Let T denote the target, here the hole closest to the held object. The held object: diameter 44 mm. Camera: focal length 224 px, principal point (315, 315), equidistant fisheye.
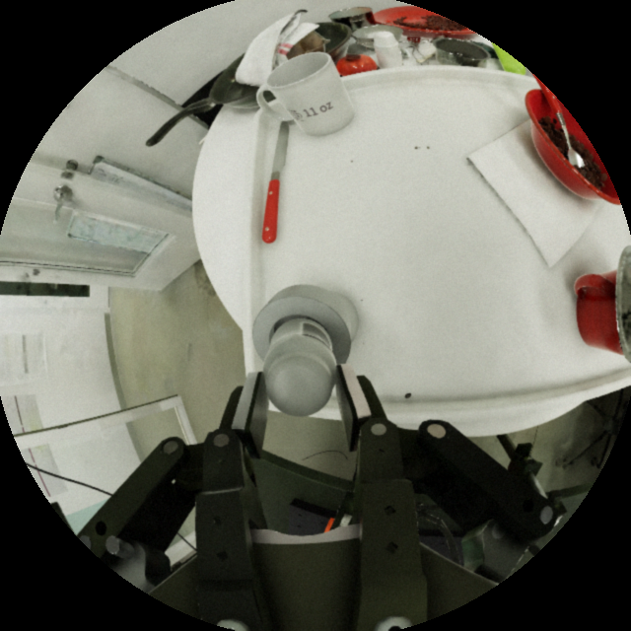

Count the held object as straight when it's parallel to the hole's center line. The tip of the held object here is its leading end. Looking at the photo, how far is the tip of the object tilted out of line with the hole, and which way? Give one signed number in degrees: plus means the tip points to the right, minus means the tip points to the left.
-3.7°
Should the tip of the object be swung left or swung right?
It should be swung right.
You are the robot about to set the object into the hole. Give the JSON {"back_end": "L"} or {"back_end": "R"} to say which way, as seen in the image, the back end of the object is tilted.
{"back_end": "R"}
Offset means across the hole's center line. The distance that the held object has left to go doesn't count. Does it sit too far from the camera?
No.
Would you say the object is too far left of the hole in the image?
No
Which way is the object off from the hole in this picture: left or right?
right
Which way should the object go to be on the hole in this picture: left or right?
left
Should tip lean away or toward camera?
toward
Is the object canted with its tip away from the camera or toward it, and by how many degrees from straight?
Tip away from the camera, 21.3°
